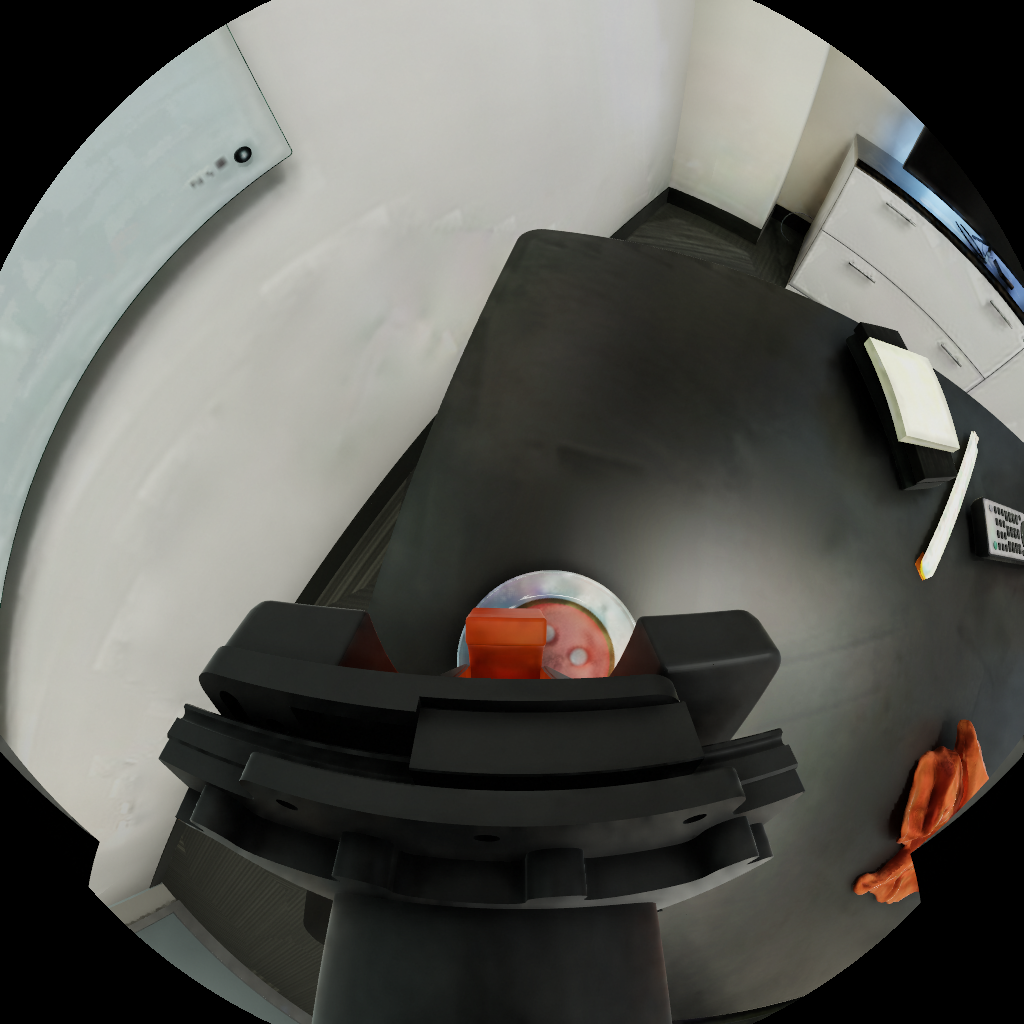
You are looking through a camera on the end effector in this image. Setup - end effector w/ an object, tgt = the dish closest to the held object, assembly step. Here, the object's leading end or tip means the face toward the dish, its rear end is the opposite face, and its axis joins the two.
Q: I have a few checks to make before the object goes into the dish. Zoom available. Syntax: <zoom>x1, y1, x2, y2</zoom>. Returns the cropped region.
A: <zoom>240, 440, 720, 920</zoom>
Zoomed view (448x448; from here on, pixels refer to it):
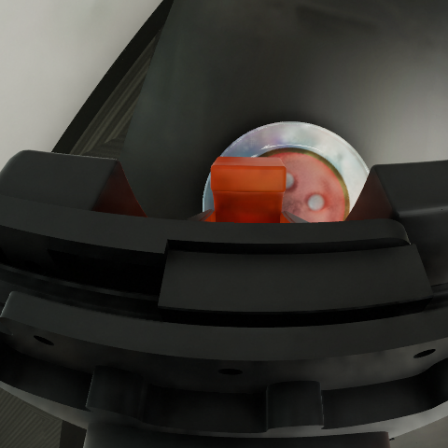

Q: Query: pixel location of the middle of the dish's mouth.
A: [289, 208]

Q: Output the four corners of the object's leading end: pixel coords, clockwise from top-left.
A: [217, 155], [280, 156], [277, 274], [216, 273]

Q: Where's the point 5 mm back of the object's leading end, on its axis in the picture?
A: [247, 221]

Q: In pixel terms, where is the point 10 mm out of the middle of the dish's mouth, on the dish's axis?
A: [288, 211]

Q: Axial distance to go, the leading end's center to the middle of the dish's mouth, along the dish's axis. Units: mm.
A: Hard to tell when looking along the axis: roughly 4 to 23 mm. A side view would help.

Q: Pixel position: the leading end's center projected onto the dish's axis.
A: [289, 210]

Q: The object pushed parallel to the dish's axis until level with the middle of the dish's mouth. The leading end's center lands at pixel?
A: [249, 216]

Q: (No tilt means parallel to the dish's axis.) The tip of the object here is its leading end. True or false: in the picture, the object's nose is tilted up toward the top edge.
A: True

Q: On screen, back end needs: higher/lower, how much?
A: Higher, 8.6°

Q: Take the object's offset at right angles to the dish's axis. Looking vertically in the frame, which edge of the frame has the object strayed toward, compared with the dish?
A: The bottom edge

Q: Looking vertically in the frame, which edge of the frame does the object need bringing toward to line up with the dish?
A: The top edge

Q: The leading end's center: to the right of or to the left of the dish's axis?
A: left

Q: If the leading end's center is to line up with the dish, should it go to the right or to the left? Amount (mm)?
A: right, 20 mm
